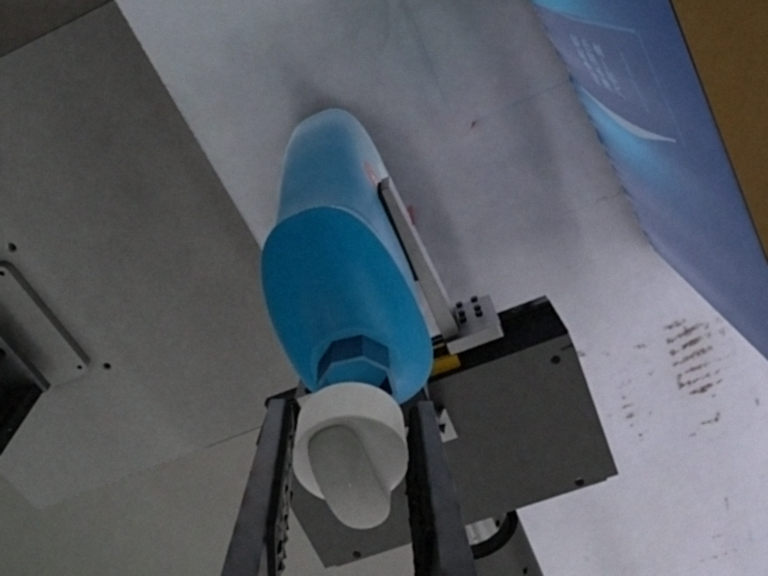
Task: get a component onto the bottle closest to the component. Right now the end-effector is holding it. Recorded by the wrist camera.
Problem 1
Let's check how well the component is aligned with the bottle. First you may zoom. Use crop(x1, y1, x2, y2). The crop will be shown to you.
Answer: crop(240, 316, 500, 576)
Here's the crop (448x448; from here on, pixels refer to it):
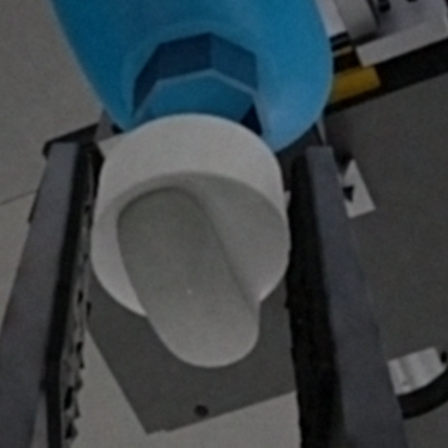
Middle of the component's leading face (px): (191, 187)
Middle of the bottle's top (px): (201, 126)
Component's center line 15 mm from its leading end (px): (190, 249)
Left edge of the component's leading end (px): (99, 189)
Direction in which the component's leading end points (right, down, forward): [-0.04, -0.48, 0.88]
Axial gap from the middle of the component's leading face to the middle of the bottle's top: 19.3 mm
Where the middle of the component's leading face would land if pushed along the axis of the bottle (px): (190, 119)
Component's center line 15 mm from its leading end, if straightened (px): (191, 249)
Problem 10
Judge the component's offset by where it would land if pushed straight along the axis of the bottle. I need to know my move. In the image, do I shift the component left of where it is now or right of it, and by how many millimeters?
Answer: Right of it, 2.1 mm
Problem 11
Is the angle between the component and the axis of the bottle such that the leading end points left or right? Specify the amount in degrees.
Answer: 0°
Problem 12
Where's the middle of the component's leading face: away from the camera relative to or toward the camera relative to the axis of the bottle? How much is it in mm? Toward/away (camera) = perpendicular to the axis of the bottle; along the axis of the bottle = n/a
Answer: Toward, 1.7 mm
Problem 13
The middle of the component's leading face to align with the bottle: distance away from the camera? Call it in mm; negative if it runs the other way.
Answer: 1.7
